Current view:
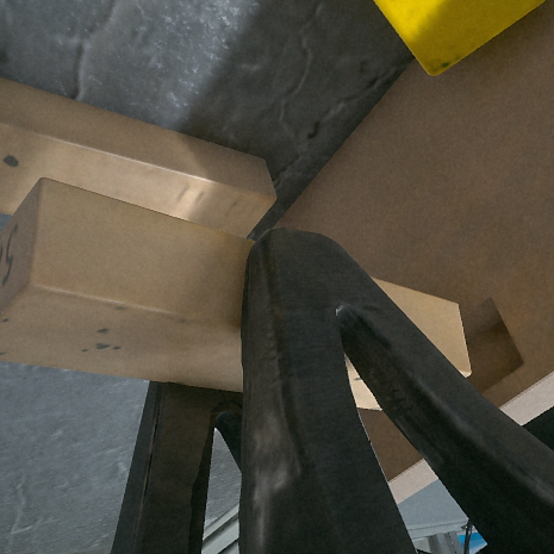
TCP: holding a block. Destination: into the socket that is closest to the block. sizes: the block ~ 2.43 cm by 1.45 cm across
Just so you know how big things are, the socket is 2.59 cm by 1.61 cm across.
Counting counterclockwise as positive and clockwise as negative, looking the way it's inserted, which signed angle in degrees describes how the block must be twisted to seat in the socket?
12°

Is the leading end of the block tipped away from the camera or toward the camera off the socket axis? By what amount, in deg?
0°

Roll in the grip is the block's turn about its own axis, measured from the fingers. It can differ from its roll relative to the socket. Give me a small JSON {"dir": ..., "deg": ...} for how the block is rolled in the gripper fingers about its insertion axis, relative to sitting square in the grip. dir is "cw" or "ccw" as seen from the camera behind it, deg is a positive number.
{"dir": "cw", "deg": 10}

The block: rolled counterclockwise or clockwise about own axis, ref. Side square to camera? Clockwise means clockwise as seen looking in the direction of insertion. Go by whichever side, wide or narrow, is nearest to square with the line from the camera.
counterclockwise

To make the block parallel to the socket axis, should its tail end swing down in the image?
yes
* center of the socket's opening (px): (463, 361)
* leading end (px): (418, 358)
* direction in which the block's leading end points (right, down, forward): [0.73, 0.22, 0.64]
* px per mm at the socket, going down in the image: 4.8
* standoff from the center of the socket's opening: 13.7 mm
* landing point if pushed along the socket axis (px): (464, 362)
